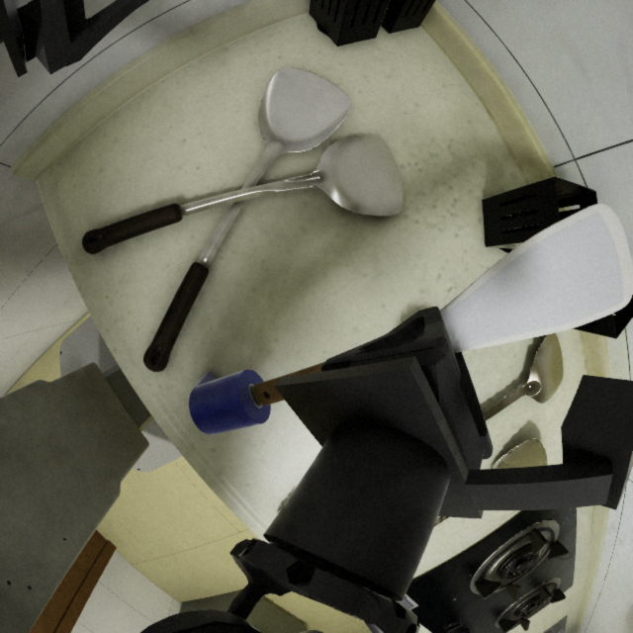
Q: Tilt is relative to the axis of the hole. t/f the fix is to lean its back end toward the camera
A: false
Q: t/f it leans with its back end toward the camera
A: true
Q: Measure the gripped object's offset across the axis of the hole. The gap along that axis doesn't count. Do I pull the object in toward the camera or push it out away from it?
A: Push it out away from the camera, 9.2 mm.
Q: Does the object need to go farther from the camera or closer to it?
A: Farther from the camera, by 9.2 mm.
